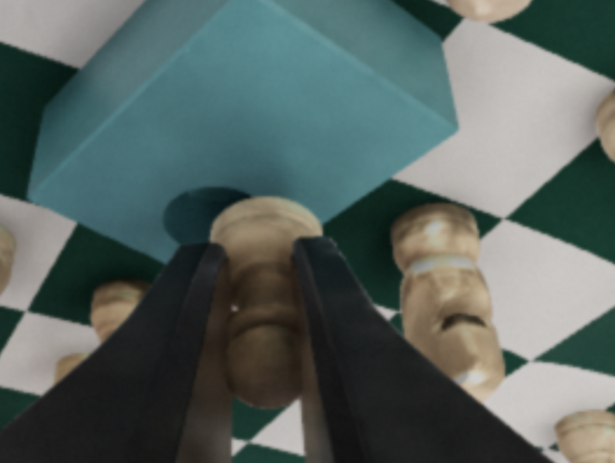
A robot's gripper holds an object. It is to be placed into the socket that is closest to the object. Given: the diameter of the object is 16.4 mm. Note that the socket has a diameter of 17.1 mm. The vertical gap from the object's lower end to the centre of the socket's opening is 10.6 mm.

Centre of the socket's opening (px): (215, 221)
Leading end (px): (266, 237)
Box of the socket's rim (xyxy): [162, 186, 269, 253]
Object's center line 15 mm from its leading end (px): (267, 315)
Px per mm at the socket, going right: 6.2
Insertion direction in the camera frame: [0.00, -0.77, 0.64]
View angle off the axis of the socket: 51.7°
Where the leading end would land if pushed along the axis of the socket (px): (265, 181)
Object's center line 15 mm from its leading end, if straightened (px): (268, 325)
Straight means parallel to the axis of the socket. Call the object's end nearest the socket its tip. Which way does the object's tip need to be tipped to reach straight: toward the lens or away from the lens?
Toward the lens, by 8.9°.
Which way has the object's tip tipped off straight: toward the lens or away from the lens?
Away from the lens, by 8.9°.
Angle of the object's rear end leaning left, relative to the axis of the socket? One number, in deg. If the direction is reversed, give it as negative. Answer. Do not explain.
0.5
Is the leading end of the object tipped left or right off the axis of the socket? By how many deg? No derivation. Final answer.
0.5° right
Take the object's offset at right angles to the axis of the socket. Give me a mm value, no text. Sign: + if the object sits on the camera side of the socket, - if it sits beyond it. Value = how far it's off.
9.8
